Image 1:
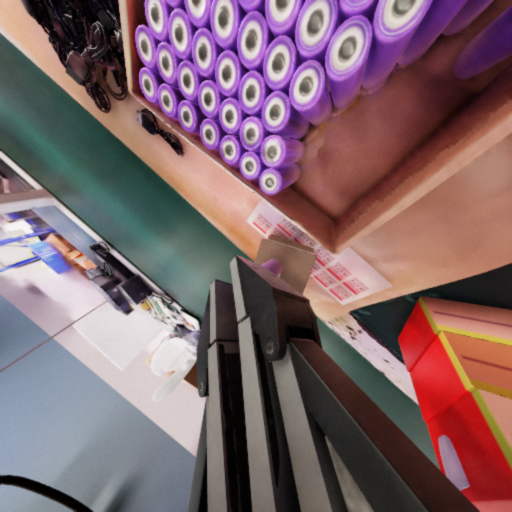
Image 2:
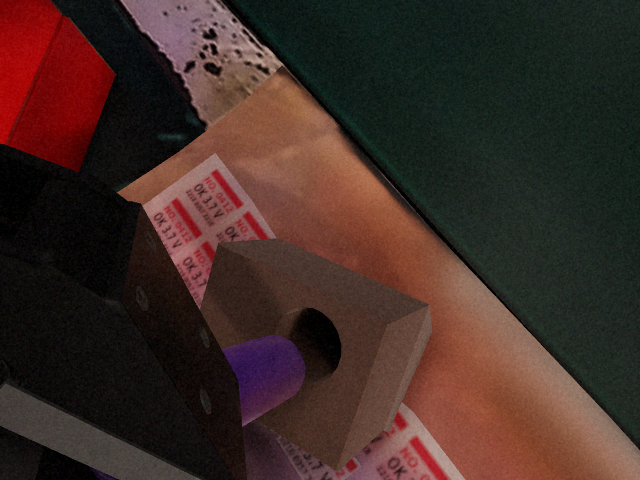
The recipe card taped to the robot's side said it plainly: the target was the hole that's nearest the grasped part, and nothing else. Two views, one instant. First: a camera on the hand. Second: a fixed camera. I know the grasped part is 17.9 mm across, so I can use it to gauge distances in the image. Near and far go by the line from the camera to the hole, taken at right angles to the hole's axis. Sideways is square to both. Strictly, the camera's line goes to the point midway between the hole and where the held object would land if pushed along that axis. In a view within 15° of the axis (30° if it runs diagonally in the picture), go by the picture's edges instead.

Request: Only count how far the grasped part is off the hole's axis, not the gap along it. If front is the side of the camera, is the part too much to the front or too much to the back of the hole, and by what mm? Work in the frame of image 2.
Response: Too much to the back, 6.5 mm.
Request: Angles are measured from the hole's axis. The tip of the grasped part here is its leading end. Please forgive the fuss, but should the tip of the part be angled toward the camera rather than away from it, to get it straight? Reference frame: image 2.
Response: Yes
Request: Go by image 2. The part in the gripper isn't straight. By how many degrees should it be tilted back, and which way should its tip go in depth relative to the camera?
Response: 10°, tip toward the camera
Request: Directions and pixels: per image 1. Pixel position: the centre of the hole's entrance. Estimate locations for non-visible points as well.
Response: [271, 269]
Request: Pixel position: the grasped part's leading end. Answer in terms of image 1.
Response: [274, 266]
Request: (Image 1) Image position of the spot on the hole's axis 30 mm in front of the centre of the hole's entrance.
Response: [266, 276]
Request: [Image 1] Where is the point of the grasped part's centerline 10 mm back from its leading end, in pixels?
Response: [271, 269]
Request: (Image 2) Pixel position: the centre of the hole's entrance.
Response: [306, 345]
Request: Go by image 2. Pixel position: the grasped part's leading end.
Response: [275, 367]
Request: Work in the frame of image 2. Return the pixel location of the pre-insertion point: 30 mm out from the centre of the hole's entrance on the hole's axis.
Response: [244, 371]
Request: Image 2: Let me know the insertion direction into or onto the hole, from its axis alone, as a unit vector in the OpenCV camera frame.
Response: [0.47, -0.04, 0.88]
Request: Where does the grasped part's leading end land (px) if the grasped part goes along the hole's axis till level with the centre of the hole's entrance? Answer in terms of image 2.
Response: [292, 360]
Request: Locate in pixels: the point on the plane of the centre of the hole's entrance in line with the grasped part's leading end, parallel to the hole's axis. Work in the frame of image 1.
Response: [275, 265]
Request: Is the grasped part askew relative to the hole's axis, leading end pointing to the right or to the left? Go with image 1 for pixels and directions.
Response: Right
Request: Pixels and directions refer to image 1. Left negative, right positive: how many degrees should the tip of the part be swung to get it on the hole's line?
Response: -9°
